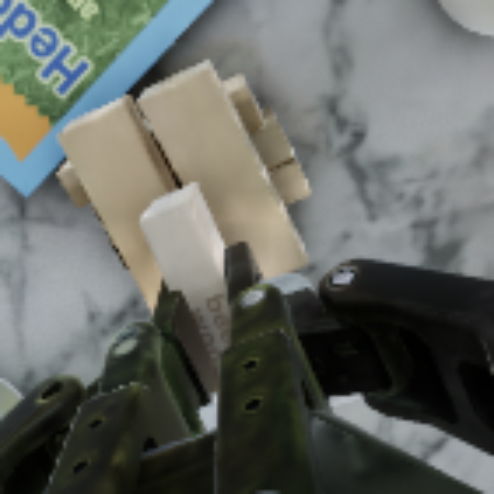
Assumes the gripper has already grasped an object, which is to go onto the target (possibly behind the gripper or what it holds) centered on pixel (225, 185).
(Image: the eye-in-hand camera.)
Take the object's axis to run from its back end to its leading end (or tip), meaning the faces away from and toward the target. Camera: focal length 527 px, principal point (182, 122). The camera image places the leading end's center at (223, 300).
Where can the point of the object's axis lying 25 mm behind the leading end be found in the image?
(219, 337)
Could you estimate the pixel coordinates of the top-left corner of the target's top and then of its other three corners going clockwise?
(134, 101), (208, 64), (310, 265), (241, 293)
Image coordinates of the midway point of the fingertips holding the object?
(218, 286)
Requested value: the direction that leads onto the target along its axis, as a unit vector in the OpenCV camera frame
[0.07, -0.27, 0.96]
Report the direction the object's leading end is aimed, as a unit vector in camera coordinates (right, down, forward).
[0.12, -0.05, 0.99]
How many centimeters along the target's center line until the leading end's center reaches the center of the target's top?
Can't tell exactly from this far: roughly 0.80 to 2.70 cm. A closer look would settle it.
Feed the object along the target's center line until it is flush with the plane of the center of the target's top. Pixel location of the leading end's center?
(223, 271)
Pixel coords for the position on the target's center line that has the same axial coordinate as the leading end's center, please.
(225, 207)
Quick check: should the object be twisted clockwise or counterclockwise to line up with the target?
counterclockwise
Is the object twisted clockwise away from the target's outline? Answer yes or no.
Yes
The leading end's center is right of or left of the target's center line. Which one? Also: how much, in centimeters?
left, 0.11 cm
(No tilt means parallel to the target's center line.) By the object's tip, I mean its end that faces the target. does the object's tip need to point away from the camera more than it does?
no
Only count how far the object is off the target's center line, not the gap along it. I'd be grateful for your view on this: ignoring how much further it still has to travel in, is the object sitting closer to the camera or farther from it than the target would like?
farther
